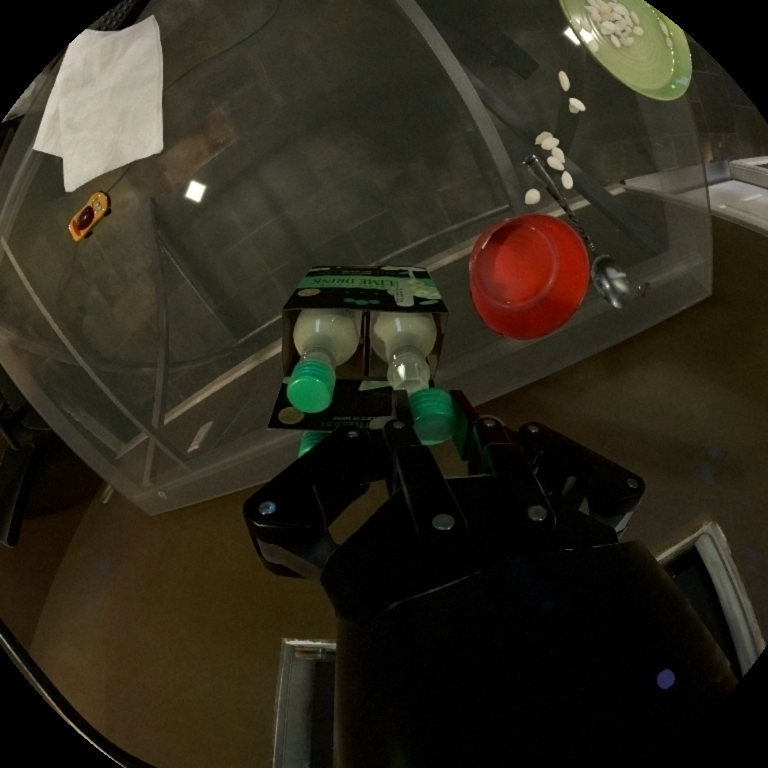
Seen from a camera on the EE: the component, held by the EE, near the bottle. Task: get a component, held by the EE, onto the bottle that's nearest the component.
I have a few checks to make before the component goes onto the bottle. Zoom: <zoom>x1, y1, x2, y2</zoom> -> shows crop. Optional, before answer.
<zoom>380, 340, 490, 450</zoom>
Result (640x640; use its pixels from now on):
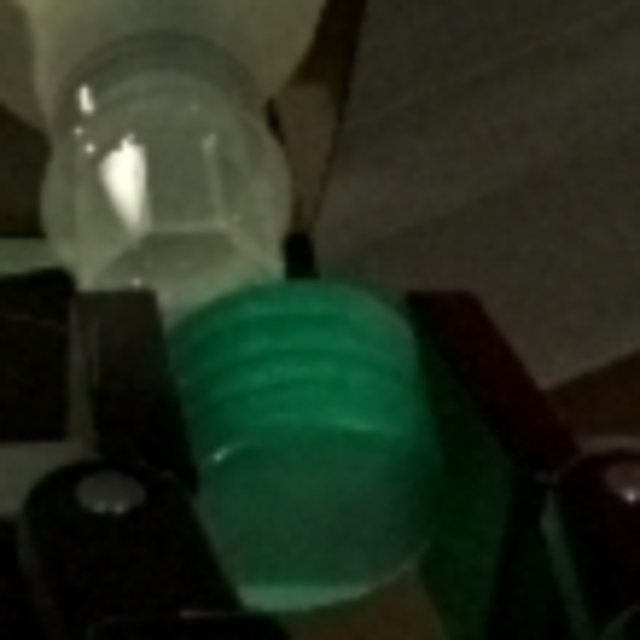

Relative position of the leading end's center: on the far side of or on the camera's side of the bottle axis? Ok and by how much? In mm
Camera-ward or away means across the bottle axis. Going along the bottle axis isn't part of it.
3.7 mm to the far side

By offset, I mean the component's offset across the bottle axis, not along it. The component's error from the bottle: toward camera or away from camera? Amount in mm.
Away from camera, 3.7 mm.

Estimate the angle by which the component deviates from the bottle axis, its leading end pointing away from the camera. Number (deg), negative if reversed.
-6
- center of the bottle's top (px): (181, 303)
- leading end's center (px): (280, 377)
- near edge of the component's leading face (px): (266, 276)
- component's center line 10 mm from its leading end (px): (294, 460)
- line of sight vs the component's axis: 47°
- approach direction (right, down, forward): [-0.01, -0.59, 0.81]
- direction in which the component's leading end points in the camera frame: [-0.02, -0.67, 0.74]
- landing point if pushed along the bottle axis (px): (269, 320)
